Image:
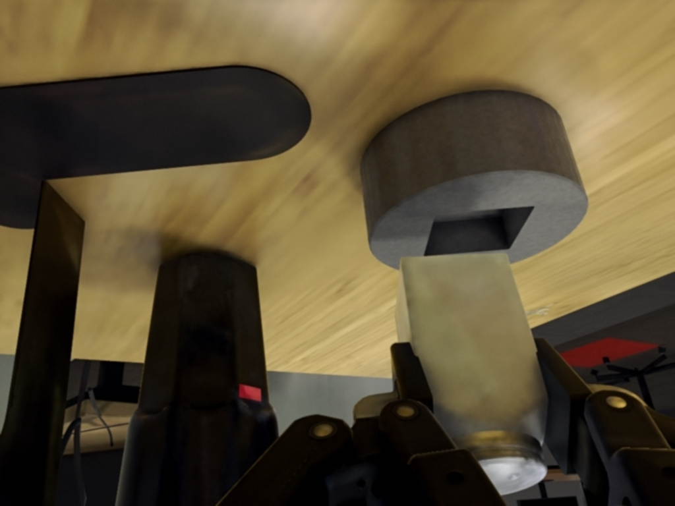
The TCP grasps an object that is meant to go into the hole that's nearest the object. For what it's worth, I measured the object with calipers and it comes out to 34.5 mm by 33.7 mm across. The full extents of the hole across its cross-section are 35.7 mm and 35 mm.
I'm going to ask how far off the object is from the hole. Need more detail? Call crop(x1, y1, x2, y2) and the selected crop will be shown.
crop(260, 50, 670, 460)
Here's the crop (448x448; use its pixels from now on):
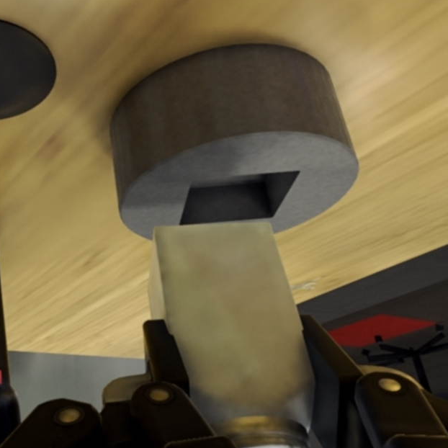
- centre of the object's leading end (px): (204, 257)
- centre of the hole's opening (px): (235, 199)
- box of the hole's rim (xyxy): [178, 170, 301, 225]
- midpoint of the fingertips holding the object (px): (225, 347)
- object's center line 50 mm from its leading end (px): (236, 409)
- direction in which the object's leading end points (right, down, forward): [-0.04, -0.76, 0.65]
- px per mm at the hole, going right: 2.9
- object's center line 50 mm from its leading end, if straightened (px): (234, 422)
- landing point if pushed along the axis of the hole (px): (192, 188)
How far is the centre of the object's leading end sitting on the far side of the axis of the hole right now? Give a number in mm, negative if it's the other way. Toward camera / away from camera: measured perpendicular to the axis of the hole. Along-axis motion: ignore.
-15.1
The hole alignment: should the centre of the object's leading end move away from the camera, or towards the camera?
away
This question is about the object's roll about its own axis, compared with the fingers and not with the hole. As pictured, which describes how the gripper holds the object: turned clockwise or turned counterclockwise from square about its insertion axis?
It's held turned clockwise from square.
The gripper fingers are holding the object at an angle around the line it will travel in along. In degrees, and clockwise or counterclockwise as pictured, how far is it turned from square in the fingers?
1.9 degrees, clockwise
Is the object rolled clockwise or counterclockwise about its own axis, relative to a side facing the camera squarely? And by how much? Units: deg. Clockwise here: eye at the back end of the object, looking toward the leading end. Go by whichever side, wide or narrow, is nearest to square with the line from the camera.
clockwise, 14.3 degrees
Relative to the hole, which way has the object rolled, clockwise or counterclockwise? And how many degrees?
clockwise, 0.6 degrees
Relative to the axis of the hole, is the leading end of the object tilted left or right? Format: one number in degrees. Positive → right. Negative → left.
-1.8
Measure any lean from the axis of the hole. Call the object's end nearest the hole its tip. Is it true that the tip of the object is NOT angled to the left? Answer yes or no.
no
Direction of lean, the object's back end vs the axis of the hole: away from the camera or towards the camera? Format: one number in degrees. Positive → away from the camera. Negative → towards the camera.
-15.0
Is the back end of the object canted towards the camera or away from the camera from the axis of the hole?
towards
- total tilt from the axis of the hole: 15.1 degrees
